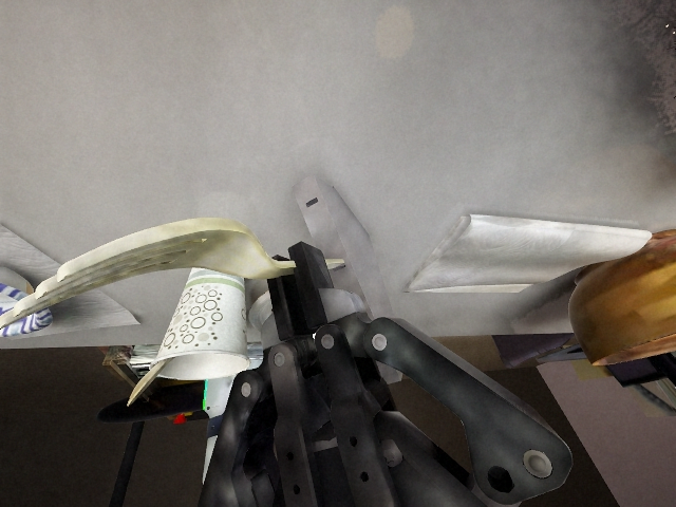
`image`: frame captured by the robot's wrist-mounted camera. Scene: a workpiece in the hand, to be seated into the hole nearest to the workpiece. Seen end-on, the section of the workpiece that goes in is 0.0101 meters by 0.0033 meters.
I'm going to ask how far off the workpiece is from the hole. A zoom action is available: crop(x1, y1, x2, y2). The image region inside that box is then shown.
crop(270, 200, 380, 310)
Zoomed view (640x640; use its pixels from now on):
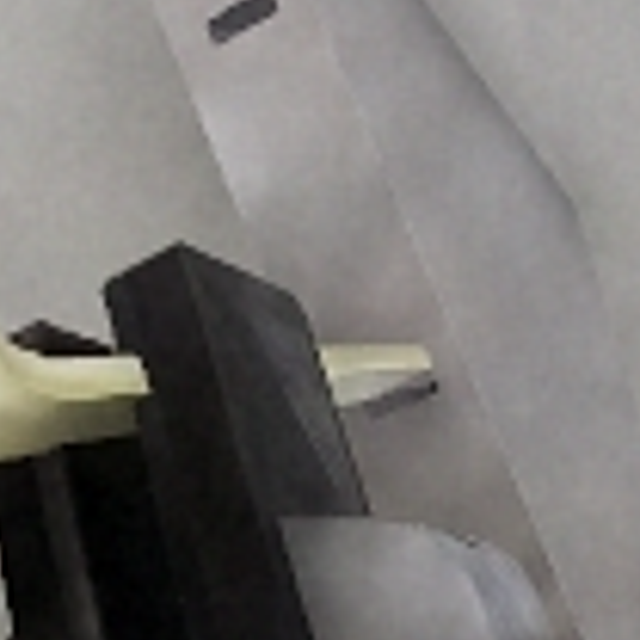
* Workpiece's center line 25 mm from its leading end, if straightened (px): (318, 382)
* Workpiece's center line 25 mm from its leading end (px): (322, 379)
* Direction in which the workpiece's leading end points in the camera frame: [0.31, 0.01, 0.95]
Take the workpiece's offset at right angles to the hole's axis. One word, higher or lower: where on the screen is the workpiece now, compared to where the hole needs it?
higher
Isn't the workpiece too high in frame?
Yes
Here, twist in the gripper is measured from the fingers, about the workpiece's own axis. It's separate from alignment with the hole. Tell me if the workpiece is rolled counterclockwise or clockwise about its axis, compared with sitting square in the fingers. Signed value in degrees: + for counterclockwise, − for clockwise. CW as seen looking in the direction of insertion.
2.1
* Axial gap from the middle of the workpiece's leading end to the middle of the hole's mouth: 12.0 mm
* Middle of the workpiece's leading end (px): (395, 372)
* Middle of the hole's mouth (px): (398, 392)
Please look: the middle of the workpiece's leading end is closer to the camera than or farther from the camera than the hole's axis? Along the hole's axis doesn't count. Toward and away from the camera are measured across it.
Closer
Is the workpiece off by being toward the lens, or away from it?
Toward the lens, 4.1 mm.
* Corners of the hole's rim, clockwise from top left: (357, 394), (428, 362), (440, 390), (369, 422)
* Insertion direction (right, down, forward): [0.33, 0.00, 0.94]
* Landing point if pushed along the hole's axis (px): (425, 368)
